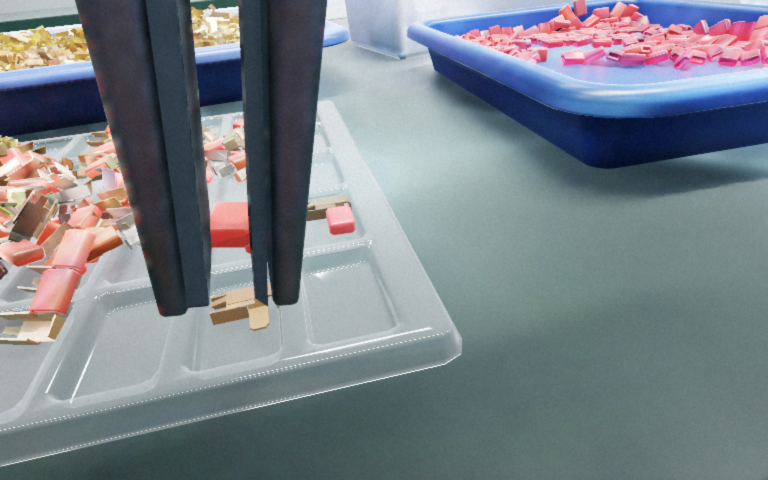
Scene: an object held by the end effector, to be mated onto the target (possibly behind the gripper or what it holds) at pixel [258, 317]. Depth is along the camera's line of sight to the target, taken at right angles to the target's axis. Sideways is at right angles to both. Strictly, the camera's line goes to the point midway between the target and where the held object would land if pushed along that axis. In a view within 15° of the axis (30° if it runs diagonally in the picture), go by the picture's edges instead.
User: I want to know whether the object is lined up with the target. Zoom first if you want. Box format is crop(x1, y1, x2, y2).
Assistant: crop(90, 190, 320, 420)
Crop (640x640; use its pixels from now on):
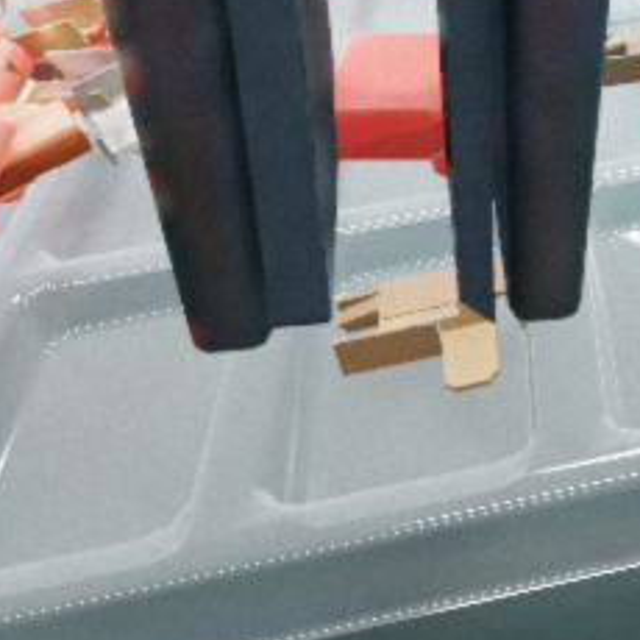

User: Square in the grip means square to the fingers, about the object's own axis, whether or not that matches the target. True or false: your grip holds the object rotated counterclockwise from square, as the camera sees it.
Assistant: False

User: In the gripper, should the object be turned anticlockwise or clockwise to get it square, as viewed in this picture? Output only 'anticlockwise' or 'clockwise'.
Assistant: anticlockwise

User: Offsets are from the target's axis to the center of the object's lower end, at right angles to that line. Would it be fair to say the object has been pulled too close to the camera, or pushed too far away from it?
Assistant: pulled

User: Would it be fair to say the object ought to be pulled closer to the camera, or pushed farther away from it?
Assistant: pushed

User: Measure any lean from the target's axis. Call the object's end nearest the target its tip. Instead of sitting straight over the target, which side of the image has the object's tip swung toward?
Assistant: Left

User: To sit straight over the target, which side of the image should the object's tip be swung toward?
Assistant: Right

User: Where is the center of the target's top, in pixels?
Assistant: [469, 353]

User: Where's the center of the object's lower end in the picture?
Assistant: [395, 125]

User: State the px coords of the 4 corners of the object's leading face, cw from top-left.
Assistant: [346, 86], [460, 88], [448, 167], [320, 167]

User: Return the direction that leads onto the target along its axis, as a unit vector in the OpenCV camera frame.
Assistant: [0.08, 0.86, 0.51]

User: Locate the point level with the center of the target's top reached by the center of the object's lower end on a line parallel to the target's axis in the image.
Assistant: [472, 398]
